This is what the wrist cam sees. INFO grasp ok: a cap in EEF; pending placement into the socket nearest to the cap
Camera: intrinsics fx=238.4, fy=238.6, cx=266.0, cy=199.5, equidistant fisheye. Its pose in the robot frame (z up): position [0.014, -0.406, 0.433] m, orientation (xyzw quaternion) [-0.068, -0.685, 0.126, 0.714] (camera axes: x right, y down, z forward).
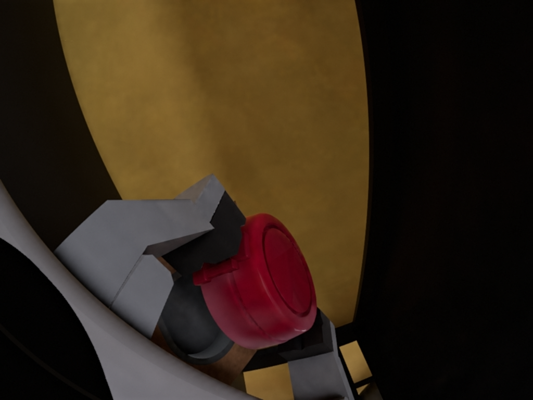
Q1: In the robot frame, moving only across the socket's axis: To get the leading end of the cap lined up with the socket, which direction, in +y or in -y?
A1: +y

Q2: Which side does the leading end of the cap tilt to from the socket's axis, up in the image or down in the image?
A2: Down

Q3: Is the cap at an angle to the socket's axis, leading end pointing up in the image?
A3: No

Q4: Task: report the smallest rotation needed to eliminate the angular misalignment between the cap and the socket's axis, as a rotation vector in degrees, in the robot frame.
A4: [-9, 11, 6]

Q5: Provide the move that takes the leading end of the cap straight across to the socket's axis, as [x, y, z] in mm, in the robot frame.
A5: [-7.0, 16.3, 4.8]

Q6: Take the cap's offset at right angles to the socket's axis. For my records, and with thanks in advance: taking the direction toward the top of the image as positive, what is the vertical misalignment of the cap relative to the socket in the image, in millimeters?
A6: +11 mm

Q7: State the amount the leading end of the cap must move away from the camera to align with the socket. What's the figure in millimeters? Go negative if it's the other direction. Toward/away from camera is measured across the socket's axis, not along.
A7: 14

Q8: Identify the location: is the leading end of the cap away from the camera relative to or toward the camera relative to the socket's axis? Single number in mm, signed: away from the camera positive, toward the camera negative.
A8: -14

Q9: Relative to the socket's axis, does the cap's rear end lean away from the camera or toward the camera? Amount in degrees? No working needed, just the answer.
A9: 6° away

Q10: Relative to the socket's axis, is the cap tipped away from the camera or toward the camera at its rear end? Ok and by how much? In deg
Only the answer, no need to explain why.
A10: 6° away

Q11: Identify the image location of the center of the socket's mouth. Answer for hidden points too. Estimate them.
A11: (203, 313)

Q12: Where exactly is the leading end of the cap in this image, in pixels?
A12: (242, 285)

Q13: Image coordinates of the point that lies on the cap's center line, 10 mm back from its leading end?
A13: (266, 276)

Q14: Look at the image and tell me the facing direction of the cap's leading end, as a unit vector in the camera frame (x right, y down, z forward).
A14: [-0.84, 0.45, 0.32]

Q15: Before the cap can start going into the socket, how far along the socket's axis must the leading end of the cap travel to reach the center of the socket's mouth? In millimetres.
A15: 38 mm

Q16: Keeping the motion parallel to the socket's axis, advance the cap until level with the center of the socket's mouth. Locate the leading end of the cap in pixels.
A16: (179, 288)
